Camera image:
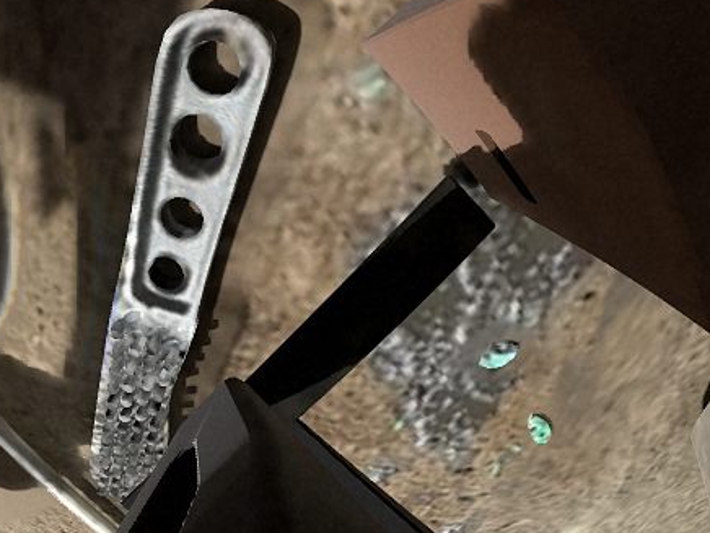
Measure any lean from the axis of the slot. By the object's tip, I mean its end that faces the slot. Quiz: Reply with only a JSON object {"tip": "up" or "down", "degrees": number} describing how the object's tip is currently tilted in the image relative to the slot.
{"tip": "up", "degrees": 3}
